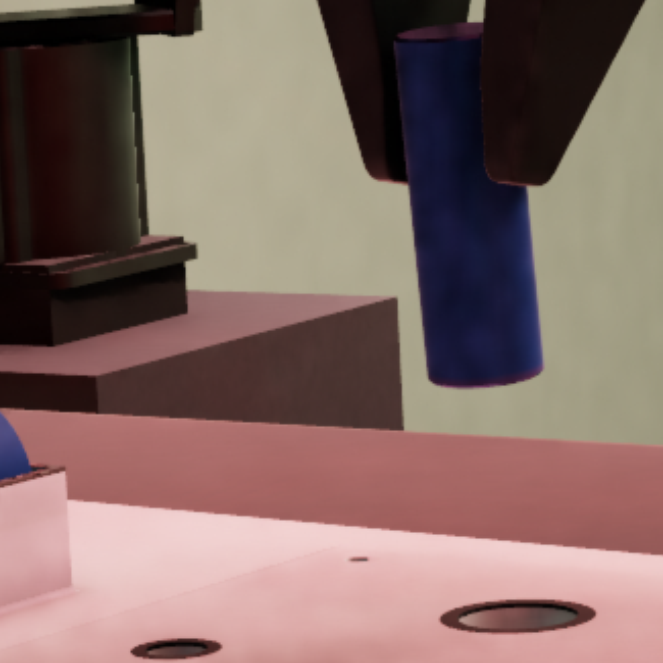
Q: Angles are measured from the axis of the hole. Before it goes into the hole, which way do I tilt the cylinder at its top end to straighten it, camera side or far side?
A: Far side
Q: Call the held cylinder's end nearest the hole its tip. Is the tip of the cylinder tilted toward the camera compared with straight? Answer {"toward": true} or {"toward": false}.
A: {"toward": false}
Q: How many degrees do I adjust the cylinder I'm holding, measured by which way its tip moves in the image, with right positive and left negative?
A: -3°
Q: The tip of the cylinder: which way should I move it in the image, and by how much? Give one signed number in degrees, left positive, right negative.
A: 3°
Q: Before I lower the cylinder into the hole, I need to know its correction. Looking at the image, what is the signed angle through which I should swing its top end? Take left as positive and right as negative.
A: -3°
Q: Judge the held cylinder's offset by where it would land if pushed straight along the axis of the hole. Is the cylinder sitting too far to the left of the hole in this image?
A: Yes
